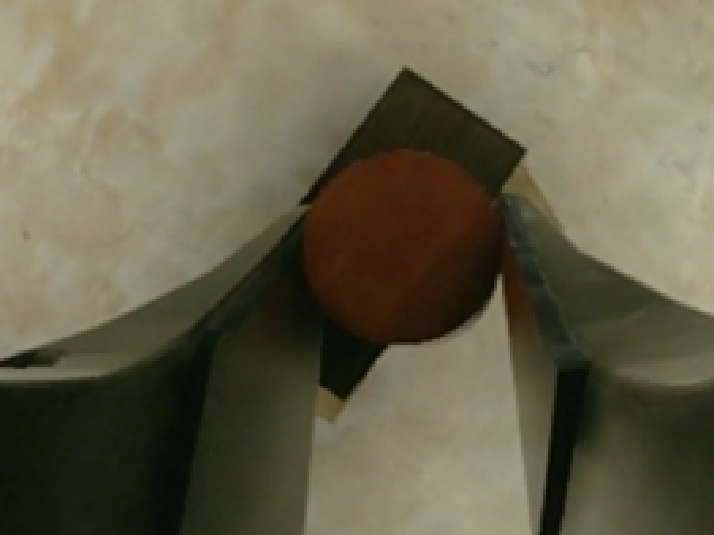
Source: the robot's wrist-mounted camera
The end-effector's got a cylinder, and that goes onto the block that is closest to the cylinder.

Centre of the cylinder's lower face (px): (416, 267)
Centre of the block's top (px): (375, 231)
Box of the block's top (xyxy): [214, 62, 531, 404]
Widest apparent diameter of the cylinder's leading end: 164 px
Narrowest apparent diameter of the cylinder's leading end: 157 px
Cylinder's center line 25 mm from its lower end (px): (403, 249)
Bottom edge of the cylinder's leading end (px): (416, 347)

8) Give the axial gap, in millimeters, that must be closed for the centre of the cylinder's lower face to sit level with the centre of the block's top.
Hard to tell from nearly end-on: about 0 to 8 mm. A side view would settle it.
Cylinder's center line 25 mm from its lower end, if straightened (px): (424, 265)
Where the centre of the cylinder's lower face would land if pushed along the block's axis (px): (415, 268)

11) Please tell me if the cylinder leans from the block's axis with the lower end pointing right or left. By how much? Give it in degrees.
Right, 7.2°

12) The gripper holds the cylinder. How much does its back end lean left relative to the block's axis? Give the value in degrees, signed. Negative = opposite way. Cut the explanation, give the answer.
7.2

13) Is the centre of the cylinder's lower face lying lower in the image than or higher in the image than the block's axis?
Lower

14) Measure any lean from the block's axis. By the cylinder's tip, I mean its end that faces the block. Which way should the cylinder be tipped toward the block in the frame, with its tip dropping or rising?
rising

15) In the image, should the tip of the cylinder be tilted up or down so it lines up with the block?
up
